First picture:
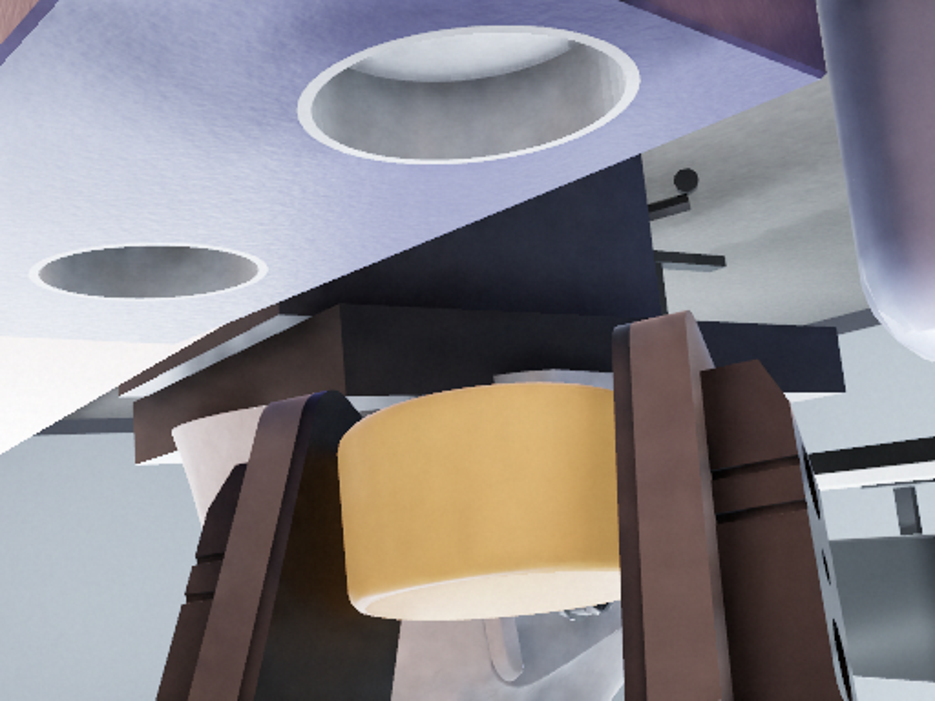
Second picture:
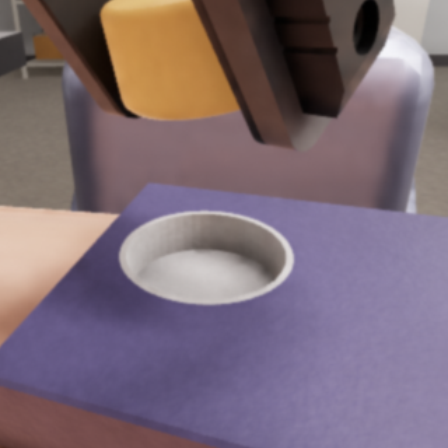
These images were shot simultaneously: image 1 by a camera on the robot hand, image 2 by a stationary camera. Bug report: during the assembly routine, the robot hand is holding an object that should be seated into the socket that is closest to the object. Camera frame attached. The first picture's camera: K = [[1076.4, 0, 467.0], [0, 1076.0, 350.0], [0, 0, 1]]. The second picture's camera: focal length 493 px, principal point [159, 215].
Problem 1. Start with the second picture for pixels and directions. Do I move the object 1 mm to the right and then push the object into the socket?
Not yet. That move goes the wrong way. Swing the object's tail end 10° to the right and 5° away from the viewer, pivoting on its leading end. Shift the object 1 mm to the left. Then push it straight in.
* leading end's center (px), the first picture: [494, 430]
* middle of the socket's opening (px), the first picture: [468, 105]
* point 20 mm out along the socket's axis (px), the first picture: [487, 293]
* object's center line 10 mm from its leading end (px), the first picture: [504, 531]
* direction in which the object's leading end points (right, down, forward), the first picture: [-0.09, -0.93, 0.35]
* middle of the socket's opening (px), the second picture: [205, 250]
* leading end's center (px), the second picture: [211, 85]
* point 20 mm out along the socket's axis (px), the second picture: [205, 159]
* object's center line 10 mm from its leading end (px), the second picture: [200, 25]
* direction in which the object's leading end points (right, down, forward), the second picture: [0.22, 0.83, 0.52]
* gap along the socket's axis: 34 mm
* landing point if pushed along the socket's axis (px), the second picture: [208, 251]
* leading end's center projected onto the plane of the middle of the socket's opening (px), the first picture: [463, 107]
